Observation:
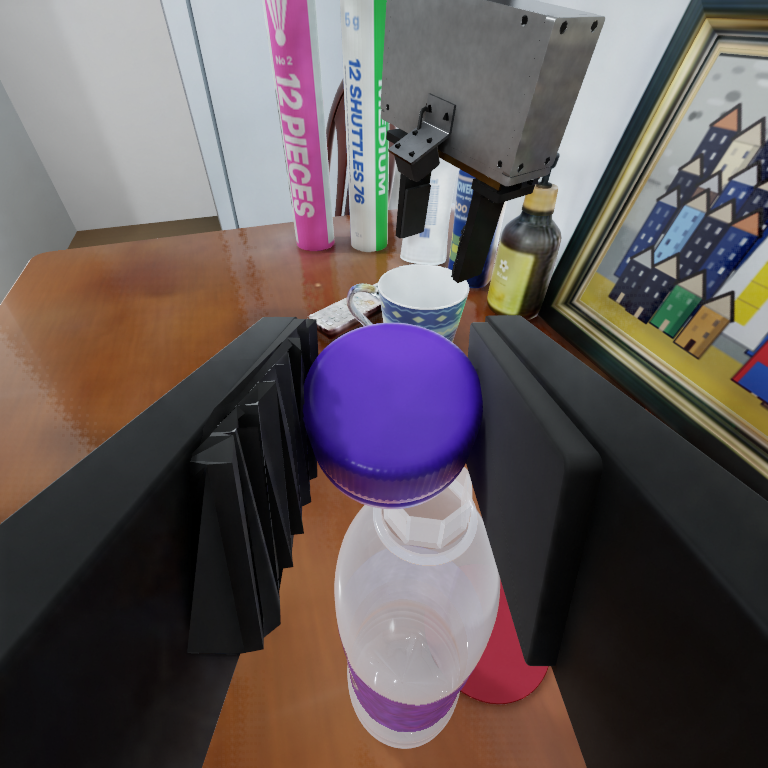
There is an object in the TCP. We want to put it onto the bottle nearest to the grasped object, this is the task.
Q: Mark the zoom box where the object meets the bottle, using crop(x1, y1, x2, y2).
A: crop(230, 290, 600, 660)
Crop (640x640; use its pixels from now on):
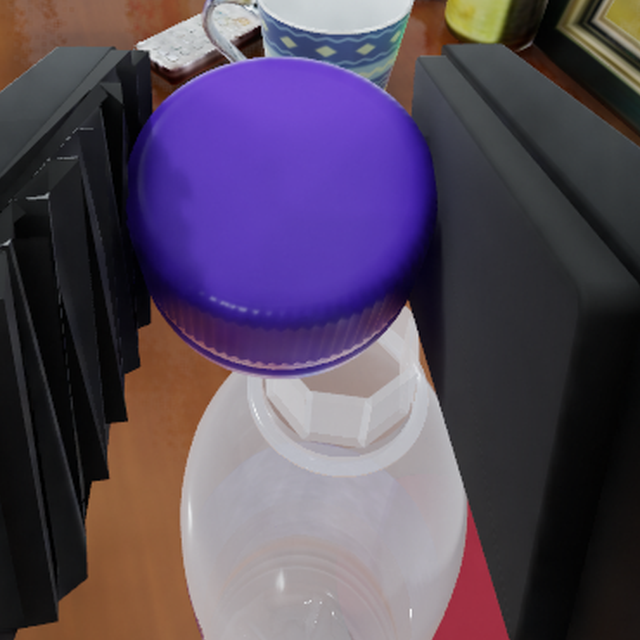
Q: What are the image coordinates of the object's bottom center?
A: [278, 248]
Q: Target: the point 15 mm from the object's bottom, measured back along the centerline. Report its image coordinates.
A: [281, 177]
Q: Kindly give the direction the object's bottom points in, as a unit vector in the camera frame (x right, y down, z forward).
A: [0.00, 0.55, 0.84]
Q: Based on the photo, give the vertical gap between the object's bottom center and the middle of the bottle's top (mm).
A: 33.4 mm
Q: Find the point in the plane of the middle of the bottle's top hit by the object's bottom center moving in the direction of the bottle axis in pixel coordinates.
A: [275, 399]
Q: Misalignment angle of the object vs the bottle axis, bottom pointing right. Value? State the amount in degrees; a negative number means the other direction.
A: -1.4
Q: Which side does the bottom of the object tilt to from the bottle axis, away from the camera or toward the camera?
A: away
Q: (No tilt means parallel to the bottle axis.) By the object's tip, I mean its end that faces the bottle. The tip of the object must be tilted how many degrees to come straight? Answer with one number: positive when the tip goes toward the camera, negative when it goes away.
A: +14.2°
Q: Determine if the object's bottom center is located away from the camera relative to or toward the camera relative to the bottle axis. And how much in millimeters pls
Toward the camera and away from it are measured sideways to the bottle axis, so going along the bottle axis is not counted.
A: toward, 12.3 mm
